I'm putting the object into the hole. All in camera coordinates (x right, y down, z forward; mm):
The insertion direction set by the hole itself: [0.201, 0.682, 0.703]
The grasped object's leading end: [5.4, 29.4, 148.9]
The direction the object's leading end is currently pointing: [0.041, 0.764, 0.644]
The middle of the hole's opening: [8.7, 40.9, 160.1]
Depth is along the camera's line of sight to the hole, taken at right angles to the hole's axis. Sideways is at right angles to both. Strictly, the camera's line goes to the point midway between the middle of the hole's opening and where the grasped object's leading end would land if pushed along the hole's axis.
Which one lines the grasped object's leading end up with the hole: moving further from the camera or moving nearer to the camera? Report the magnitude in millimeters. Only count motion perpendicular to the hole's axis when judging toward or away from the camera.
0 mm

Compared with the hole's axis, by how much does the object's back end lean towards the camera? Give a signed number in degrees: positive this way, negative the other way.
-3.4

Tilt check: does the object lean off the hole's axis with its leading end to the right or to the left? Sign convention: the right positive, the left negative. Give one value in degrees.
-10.3

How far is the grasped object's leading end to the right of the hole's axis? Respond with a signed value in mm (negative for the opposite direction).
0
